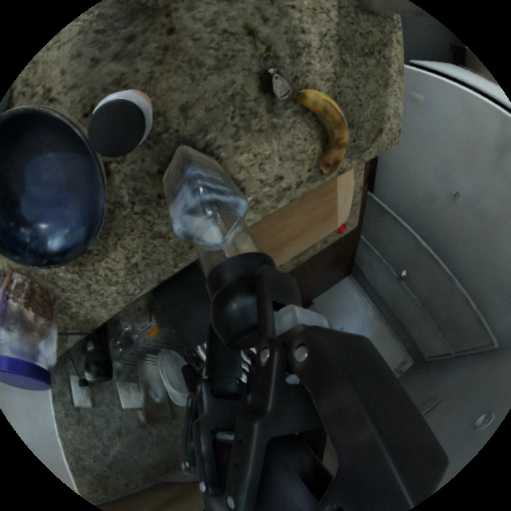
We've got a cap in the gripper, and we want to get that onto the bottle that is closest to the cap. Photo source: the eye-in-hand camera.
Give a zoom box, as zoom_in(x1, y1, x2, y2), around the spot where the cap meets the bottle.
zoom_in(200, 210, 330, 340)
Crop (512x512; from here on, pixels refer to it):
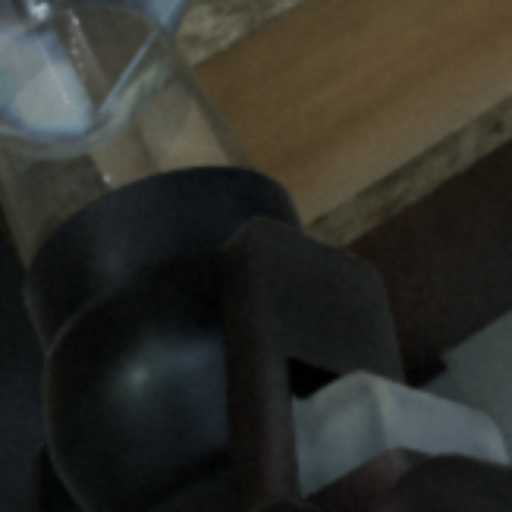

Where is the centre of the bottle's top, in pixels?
[154, 242]

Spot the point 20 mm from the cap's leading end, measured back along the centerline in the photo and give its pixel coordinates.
[204, 366]

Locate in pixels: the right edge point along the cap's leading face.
[296, 207]

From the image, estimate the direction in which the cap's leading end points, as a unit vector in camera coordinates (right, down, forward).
[-0.34, -0.73, 0.59]

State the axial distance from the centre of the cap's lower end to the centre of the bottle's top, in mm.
6.2

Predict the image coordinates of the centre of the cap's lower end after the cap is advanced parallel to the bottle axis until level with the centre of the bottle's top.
[150, 236]
